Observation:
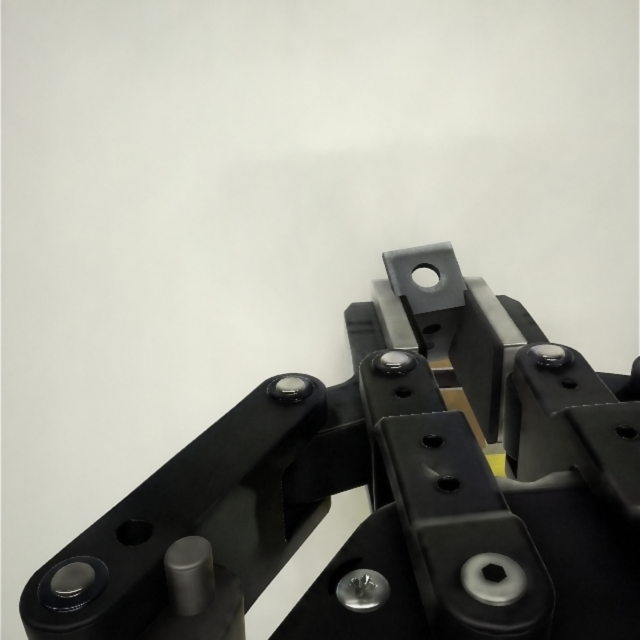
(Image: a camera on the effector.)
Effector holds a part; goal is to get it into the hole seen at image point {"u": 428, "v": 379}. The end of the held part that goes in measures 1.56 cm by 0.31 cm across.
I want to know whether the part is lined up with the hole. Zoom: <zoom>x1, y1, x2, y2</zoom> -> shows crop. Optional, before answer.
<zoom>310, 250, 500, 440</zoom>
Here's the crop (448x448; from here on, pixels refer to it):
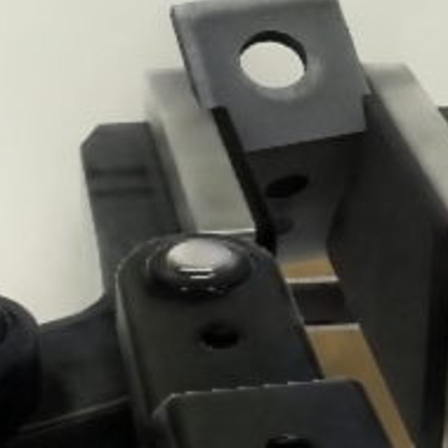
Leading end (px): [258, 256]
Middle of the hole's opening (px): [280, 305]
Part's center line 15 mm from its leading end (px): [278, 188]
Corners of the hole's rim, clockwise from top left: [203, 287], [352, 280], [357, 324], [207, 330]
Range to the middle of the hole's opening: 20.8 cm
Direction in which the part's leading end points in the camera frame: [-0.01, 0.48, 0.88]
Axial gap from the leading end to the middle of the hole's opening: 30 mm
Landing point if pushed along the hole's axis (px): [233, 340]
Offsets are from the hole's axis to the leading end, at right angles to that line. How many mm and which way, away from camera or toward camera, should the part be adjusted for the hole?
6 mm away from the camera.
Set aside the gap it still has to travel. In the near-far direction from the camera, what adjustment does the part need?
Move it farther from the camera.
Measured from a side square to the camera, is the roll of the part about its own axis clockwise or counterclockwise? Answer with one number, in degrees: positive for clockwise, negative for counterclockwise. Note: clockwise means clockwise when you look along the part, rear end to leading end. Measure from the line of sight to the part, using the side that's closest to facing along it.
-30.0
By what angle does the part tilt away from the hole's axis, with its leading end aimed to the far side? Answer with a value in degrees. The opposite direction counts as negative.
-6.3
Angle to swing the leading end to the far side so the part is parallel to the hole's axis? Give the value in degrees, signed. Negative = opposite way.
+6.3
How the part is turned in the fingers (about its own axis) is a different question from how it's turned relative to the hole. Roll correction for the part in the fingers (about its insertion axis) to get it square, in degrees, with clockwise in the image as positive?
7.5°
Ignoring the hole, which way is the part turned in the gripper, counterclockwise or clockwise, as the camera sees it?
It's turned counterclockwise in the gripper.
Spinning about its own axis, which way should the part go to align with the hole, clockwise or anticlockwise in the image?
It should go clockwise.
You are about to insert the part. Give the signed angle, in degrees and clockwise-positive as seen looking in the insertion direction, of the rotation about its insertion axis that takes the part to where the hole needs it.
+9.4°
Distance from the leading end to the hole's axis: 7 mm
